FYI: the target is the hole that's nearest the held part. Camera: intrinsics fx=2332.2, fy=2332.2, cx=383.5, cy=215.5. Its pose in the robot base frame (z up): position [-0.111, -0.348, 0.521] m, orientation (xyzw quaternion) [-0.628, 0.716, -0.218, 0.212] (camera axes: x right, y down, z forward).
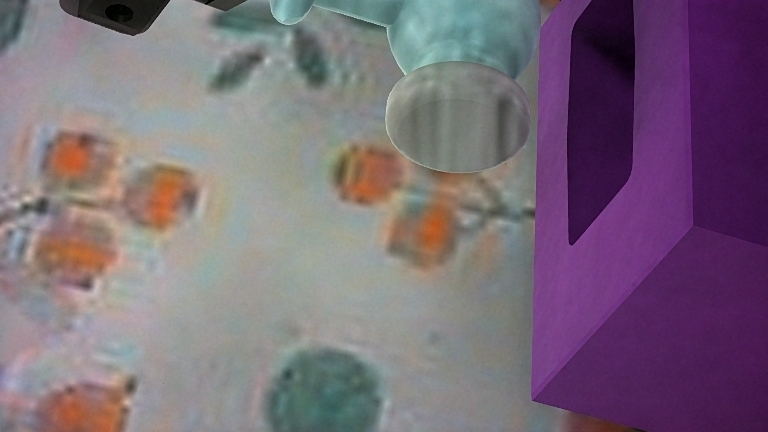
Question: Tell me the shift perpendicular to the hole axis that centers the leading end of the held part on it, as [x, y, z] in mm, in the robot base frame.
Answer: [1.3, 5.1, -11.9]
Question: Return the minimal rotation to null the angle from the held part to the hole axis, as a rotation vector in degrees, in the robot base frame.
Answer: [0, 0, 0]
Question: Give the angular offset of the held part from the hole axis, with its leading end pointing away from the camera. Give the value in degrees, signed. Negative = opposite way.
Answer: 0.1
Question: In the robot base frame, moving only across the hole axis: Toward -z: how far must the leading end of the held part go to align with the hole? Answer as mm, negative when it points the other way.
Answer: 11.9
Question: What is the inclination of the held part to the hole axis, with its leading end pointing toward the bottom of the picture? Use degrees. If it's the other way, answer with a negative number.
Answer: 0.1
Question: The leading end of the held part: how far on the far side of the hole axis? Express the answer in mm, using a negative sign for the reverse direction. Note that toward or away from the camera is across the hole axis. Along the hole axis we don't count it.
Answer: -10.0
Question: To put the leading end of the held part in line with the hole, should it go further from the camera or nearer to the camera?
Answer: Further
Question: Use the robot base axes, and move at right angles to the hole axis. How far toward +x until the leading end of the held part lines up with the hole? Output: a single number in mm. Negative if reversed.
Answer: 1.3
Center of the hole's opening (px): (600, 97)
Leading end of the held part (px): (533, 41)
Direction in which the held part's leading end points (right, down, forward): [0.92, 0.26, 0.28]
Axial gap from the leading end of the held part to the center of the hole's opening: 24.6 mm
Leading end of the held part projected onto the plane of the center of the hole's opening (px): (623, 69)
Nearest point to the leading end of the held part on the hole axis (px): (511, 70)
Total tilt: 0.2°
